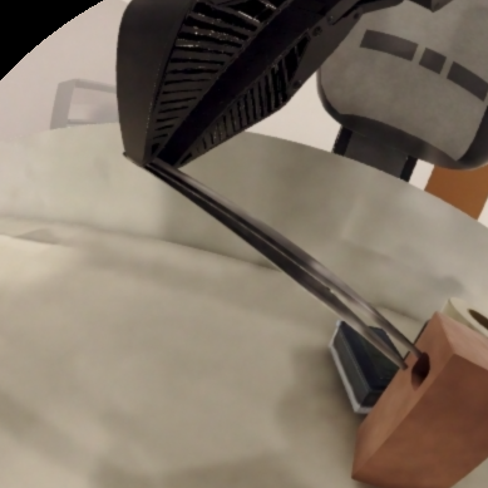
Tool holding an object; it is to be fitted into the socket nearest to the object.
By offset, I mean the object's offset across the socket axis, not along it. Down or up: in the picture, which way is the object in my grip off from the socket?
up
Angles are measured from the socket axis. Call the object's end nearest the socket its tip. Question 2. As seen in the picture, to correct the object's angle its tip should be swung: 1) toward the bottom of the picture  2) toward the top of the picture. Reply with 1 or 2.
2
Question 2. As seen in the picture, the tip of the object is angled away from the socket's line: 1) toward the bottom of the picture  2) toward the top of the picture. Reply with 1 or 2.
1
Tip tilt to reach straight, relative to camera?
2° toward the camera.
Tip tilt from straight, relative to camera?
2° away from the camera.
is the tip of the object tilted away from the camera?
yes
